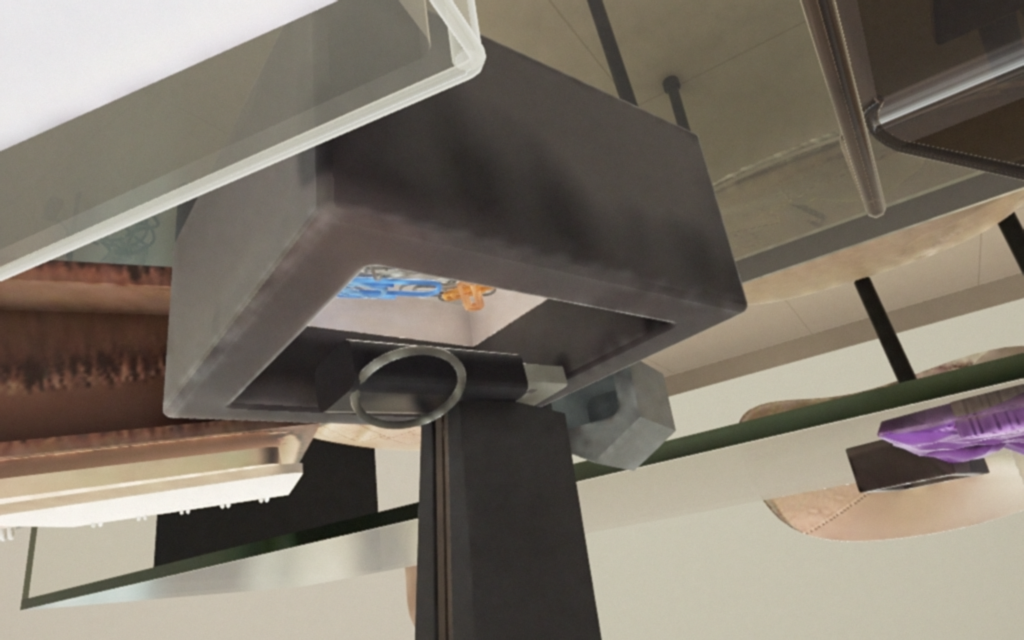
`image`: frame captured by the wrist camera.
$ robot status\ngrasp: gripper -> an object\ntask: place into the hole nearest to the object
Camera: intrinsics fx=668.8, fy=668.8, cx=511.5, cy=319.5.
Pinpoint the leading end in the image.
[546, 386]
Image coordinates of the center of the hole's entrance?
[583, 399]
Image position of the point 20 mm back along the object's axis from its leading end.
[468, 383]
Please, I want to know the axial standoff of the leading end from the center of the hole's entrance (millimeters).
22.4
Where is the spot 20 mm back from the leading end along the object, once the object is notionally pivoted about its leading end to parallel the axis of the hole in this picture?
[493, 367]
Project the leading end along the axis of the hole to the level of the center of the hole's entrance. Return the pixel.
[592, 404]
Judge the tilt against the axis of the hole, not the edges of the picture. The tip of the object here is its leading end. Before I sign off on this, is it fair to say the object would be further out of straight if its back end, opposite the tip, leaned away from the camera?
Yes
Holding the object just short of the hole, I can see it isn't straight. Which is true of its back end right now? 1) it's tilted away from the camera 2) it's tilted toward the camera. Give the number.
1
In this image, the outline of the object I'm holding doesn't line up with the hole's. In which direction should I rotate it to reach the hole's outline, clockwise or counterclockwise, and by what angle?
Clockwise, 6°.
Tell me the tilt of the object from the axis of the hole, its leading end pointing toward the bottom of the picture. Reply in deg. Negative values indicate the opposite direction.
-13
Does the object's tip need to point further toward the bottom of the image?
Yes
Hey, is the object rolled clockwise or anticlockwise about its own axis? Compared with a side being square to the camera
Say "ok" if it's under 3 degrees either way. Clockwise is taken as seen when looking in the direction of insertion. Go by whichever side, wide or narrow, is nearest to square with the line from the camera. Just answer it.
Anticlockwise
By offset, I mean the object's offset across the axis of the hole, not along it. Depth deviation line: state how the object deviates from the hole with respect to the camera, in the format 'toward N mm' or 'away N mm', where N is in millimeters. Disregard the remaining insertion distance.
toward 2.7 mm
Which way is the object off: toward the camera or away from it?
Toward the camera, 2.7 mm.
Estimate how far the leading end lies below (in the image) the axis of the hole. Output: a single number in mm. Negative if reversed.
0.3
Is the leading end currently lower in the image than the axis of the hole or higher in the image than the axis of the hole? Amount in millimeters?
0.3 mm lower
